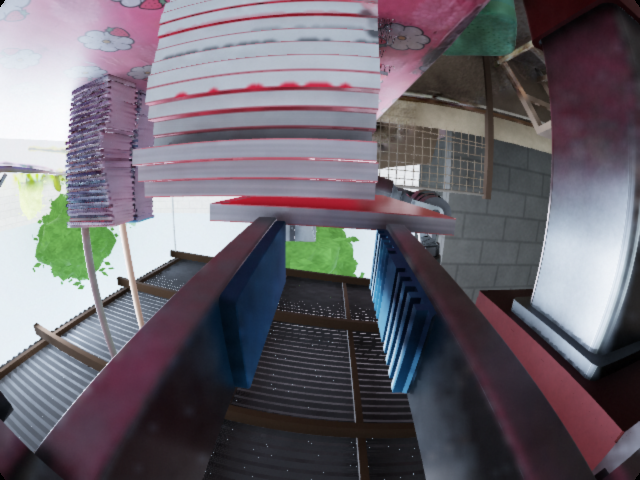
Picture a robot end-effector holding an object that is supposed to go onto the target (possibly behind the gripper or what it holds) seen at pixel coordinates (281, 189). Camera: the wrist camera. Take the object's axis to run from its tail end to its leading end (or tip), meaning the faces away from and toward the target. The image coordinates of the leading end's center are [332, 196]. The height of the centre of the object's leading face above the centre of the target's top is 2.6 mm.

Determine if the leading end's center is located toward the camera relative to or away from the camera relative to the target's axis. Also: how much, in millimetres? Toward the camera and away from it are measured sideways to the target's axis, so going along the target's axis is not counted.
Can't tell exactly from this view: somewhere between 22.0 mm toward and 1.0 mm away. I'd look again from closer, or from another side.
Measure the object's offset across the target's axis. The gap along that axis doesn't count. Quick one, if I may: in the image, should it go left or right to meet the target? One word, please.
left
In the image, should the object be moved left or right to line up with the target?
Left
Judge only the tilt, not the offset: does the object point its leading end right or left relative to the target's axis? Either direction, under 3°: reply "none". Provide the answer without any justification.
none
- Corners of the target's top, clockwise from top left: [143, 198], [246, 186], [349, 189], [375, 201]
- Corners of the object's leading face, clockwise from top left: [209, 203], [279, 188], [382, 195], [456, 218]
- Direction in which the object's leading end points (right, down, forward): [0.05, -0.97, -0.22]
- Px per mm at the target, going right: 1.8
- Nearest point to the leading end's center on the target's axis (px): [281, 194]
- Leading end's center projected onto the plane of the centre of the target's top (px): [332, 191]
